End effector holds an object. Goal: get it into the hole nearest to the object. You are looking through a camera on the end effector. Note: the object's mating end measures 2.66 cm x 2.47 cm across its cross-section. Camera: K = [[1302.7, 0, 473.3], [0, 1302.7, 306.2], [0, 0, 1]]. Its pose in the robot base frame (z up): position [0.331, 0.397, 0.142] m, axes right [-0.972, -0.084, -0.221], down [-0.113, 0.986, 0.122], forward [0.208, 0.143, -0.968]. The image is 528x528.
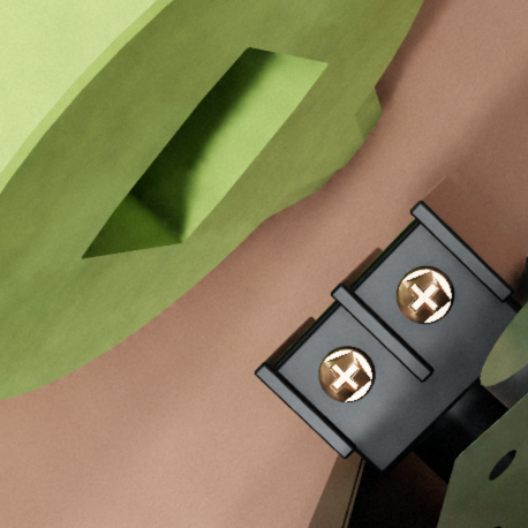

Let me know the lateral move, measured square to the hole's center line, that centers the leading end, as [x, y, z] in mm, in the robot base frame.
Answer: [0.1, 0.2, 5.5]
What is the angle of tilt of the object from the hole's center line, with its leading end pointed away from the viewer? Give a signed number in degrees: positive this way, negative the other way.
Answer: -9
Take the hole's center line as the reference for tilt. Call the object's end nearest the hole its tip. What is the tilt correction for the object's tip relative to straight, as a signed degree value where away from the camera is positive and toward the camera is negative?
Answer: +9°
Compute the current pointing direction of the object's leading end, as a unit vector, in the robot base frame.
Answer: [0.76, -0.64, 0.15]
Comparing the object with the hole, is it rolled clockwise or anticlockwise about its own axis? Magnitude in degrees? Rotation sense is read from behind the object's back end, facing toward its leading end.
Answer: 0 degrees
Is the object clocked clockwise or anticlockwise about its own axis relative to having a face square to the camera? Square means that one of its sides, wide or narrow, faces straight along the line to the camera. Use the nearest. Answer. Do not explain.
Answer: Anticlockwise
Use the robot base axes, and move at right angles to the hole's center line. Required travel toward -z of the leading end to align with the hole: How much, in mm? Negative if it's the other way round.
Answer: -5.5
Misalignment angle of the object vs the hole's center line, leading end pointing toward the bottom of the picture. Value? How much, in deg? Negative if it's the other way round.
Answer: -1
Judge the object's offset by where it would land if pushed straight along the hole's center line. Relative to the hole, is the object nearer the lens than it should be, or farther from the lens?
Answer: Farther
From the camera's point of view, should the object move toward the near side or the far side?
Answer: Toward the near side.
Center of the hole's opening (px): [212, 155]
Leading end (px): [355, 268]
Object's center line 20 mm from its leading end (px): [480, 389]
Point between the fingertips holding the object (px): [515, 395]
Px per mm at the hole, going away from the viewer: 2.8
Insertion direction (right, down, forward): [-0.73, -0.68, 0.08]
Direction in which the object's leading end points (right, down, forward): [-0.72, -0.69, -0.08]
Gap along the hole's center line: 19.5 mm
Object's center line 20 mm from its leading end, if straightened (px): [483, 388]
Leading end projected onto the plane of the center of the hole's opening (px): [232, 153]
